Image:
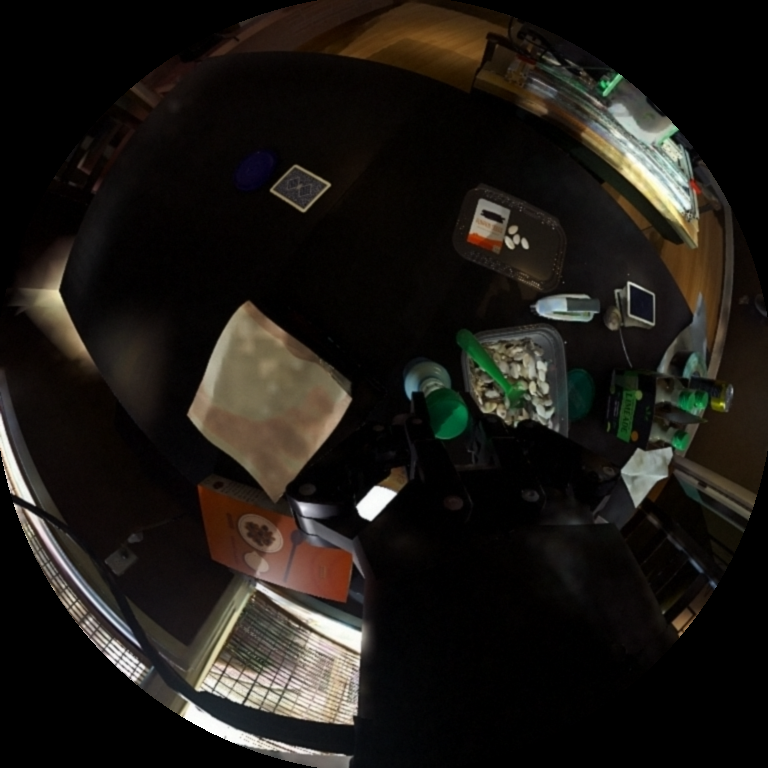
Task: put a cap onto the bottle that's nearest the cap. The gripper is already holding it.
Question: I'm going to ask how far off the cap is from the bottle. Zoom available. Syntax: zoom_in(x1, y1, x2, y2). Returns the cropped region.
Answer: zoom_in(390, 350, 490, 450)
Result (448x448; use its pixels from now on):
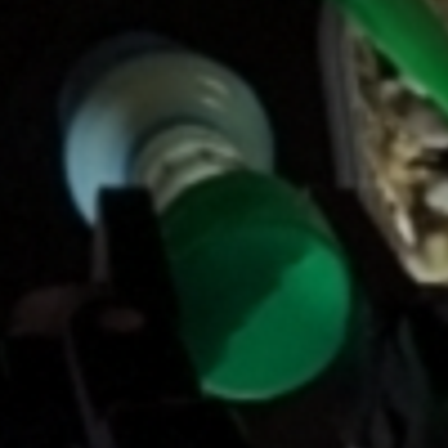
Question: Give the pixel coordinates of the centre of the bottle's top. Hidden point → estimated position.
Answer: [210, 216]
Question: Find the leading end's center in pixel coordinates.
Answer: [234, 256]
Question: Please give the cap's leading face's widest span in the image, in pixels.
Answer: 183
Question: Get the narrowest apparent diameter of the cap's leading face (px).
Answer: 165
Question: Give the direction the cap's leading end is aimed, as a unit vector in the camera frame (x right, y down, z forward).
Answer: [0.03, -0.30, 0.95]
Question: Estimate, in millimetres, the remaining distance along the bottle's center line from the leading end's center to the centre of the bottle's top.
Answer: Hard to tell when looking along the axis: about 31 to 53 mm. A look from the side would settle it.
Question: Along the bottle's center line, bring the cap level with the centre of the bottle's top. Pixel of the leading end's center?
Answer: [194, 195]
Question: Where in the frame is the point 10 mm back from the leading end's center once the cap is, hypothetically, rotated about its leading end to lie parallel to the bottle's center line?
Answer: [247, 274]
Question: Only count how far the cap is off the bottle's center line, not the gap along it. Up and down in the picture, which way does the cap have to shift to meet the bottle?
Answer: Down
